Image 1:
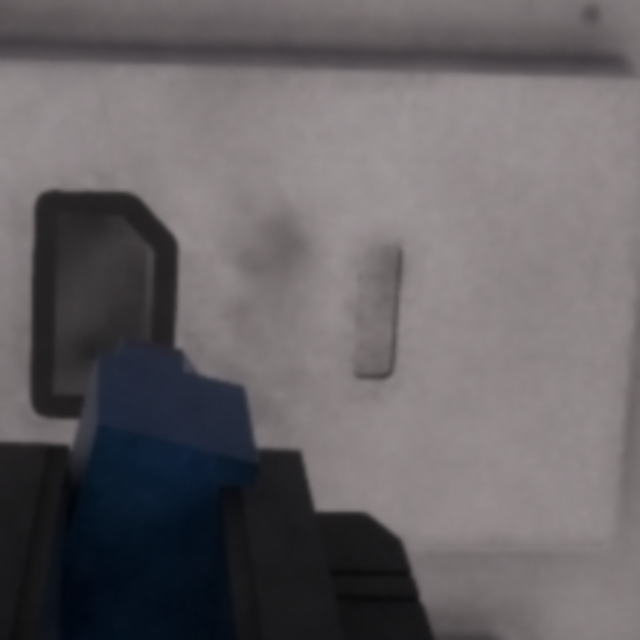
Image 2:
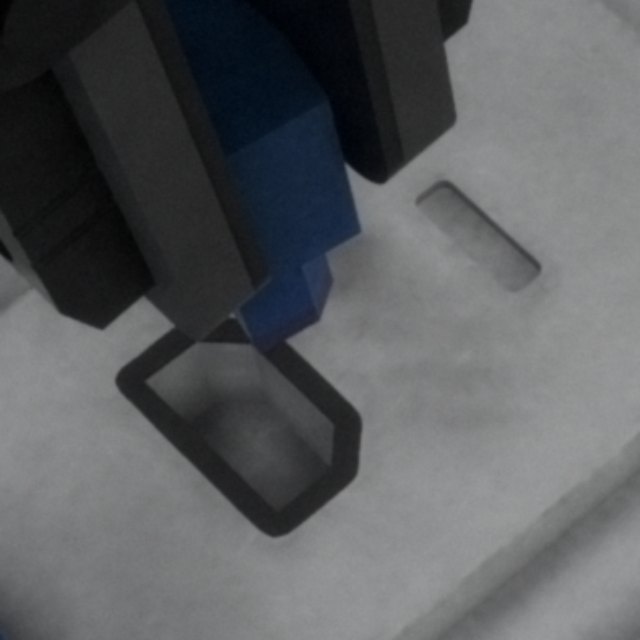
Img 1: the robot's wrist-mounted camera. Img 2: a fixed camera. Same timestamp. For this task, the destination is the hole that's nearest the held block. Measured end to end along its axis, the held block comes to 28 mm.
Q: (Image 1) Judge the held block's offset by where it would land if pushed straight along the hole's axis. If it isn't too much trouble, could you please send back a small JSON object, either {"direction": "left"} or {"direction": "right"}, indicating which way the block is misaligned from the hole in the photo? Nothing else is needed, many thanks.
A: {"direction": "right"}
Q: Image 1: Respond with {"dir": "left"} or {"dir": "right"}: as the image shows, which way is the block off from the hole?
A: {"dir": "right"}
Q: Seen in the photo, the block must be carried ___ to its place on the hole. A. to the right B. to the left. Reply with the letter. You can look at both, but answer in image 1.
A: B
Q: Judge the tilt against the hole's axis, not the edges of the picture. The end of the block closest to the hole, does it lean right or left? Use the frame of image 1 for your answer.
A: It leans right.
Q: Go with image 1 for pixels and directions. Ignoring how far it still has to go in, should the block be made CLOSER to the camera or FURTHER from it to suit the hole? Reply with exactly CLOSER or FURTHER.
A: CLOSER
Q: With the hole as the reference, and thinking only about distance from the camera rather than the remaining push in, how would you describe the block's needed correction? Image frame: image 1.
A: Closer to the camera
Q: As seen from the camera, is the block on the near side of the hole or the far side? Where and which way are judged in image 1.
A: far
